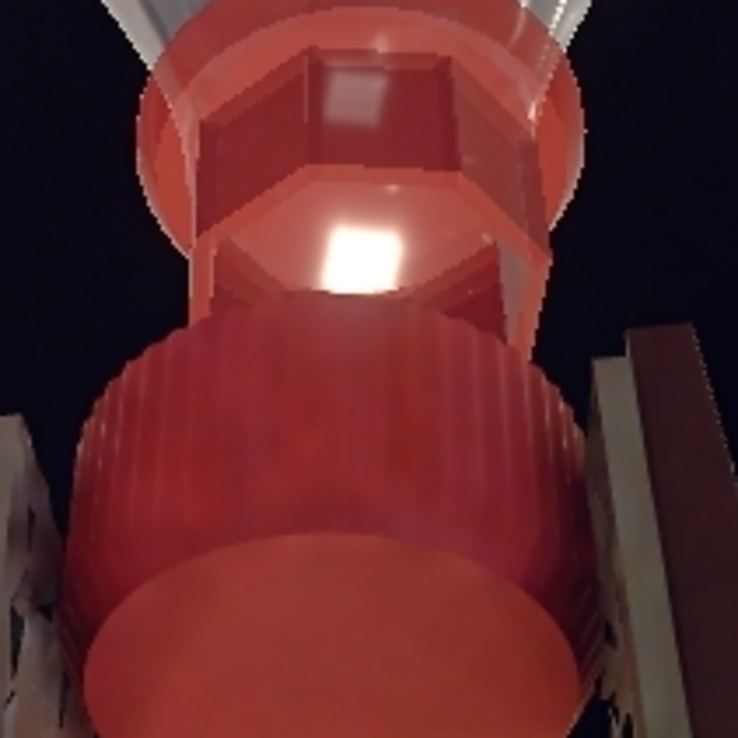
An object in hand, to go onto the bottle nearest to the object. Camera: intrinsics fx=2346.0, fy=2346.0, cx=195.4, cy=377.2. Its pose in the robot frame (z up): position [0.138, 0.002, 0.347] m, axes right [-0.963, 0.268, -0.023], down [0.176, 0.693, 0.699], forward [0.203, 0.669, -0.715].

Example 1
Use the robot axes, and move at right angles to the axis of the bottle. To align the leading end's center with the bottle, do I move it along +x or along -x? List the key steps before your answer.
Move right ≈ 2.6 mm, along [-0.98, 0.20, 0.00]
Move farther from the camera ≈ 3.5 mm, along [0.20, 0.98, 0.00]
x: 2.6 × -0.98 + 3.5 × 0.2 = -1.8 mm
So: -x
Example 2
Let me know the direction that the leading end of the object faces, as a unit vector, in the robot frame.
[-0.02, 0.00, -1.00]
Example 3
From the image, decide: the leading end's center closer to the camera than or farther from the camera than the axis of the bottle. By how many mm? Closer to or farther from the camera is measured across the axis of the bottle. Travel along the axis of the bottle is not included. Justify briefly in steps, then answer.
Leading end at [330, 481], bottle at [365, 303]
Gap along the axis ≈ 19.4 mm
Pushed straight on, it lands at [325, 265]
Its miss has a component of 39.6 px closer to the camera
Scale that way ≈ 11.26 px/mm
Offset = 39.6 / 11.26 = 3.5 mm
So: 3.5 mm closer
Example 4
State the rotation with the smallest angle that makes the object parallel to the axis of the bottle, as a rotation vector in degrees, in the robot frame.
[0, -1, 0]
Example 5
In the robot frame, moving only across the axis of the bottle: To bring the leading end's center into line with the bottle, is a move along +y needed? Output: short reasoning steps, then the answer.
Move right ≈ 2.6 mm, along [-0.98, 0.20, 0.00]
Move farther from the camera ≈ 3.5 mm, along [0.20, 0.98, 0.00]
y: 2.6 × 0.2 + 3.5 × 0.98 = 4.0 mm
So: Yes
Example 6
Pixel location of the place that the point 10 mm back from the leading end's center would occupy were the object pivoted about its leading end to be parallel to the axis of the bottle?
[333, 610]
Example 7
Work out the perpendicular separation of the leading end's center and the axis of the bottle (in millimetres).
4.4
